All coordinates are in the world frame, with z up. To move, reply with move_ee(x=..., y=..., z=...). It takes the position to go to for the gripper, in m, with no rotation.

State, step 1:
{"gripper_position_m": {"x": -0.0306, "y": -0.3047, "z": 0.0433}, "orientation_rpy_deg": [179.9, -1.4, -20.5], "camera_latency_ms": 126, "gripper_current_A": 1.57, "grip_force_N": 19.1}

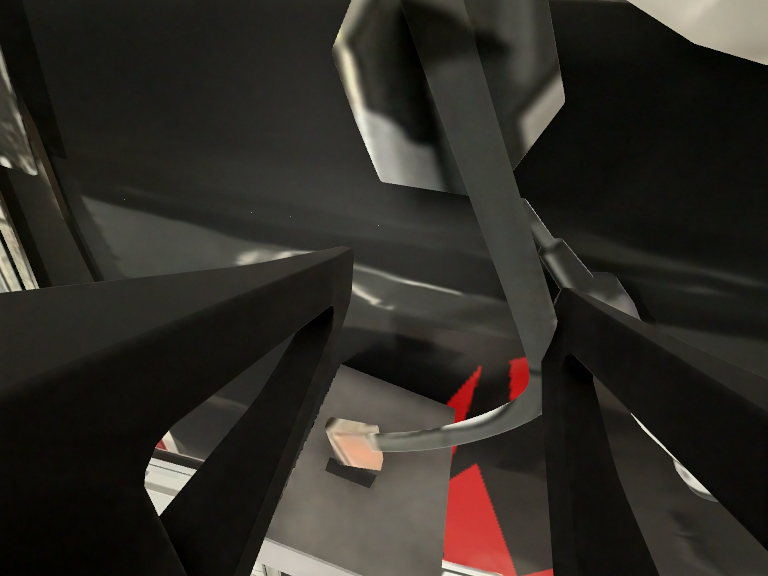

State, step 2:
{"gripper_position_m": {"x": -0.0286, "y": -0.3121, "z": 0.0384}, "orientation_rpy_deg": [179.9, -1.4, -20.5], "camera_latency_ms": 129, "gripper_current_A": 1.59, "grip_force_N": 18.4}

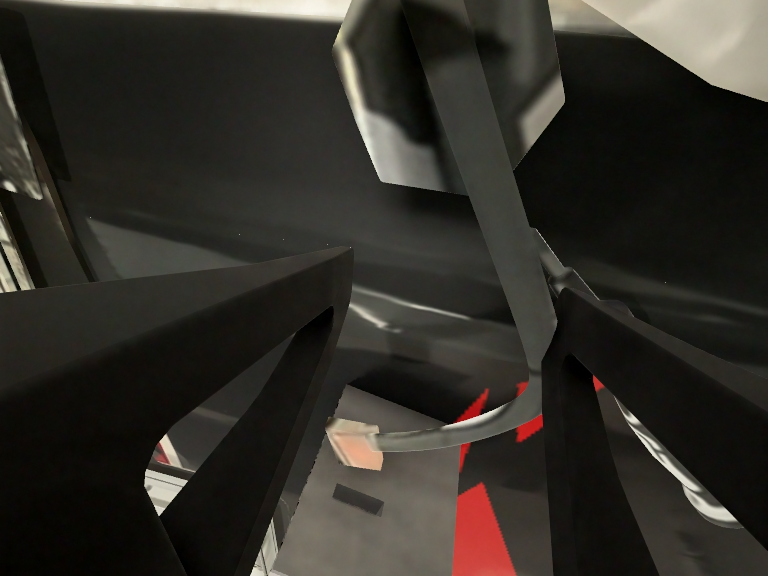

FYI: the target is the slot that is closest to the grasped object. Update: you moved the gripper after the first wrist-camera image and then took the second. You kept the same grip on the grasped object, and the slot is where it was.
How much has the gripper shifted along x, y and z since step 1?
{"x": 0.0020, "y": -0.0074, "z": -0.0049}
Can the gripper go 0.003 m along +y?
move_ee(x=-0.0286, y=-0.3091, z=0.0384)
